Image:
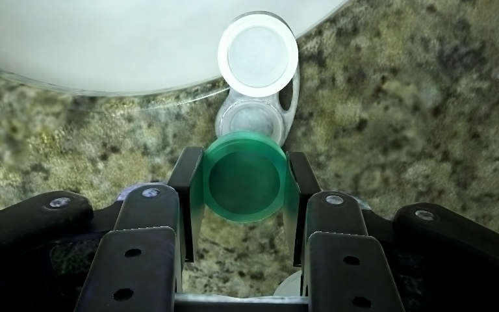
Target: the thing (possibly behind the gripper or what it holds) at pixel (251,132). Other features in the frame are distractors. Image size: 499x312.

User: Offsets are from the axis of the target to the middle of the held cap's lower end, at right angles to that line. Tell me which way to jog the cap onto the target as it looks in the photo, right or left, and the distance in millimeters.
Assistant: Right, 1.9 millimeters
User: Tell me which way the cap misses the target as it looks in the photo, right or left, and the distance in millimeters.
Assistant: Left, 1.9 millimeters
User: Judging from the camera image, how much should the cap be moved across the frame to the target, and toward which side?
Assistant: 1.9 mm toward the right
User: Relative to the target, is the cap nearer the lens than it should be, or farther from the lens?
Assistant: Farther
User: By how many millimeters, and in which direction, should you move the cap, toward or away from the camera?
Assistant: 6.1 mm toward the camera
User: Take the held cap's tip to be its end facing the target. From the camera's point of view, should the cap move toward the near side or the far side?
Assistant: Toward the near side.
